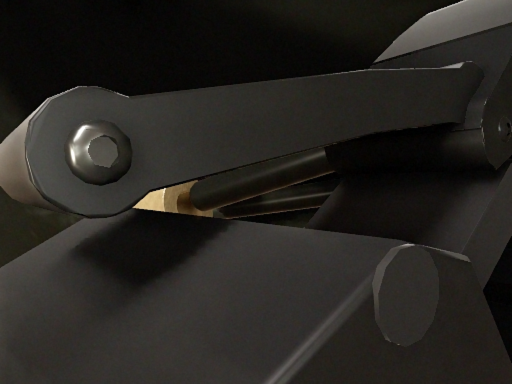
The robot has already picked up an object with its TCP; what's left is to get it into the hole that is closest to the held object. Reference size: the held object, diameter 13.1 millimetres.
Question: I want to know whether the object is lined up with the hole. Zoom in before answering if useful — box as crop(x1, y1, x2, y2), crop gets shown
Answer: crop(140, 110, 310, 280)
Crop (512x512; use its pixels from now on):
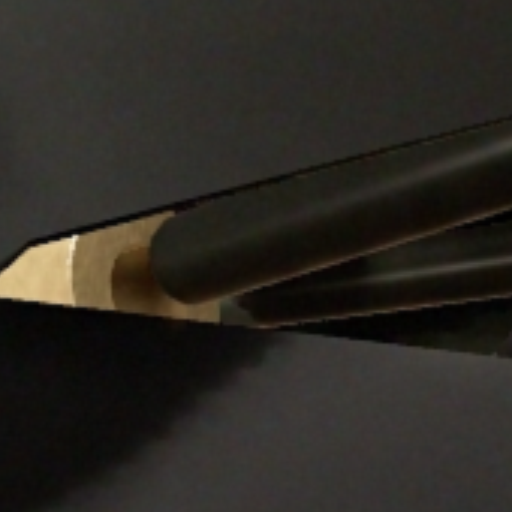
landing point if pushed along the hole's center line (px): (136, 276)
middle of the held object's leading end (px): (178, 263)
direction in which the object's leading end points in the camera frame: [-0.79, 0.25, 0.56]
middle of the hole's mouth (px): (150, 294)
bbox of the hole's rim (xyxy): [110, 242, 187, 347]
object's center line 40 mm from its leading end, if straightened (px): (414, 188)
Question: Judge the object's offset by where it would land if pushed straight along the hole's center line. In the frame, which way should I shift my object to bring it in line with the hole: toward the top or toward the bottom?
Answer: bottom
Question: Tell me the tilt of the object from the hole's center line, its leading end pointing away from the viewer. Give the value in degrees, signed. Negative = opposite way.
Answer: +1
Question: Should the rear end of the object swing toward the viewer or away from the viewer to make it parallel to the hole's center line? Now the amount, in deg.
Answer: away, 1°
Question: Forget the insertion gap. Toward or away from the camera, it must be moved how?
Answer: Away from the camera
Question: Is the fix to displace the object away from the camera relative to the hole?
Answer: Yes
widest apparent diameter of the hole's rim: 107 px
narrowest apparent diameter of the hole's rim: 72 px
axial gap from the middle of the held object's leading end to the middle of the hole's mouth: 8.3 mm
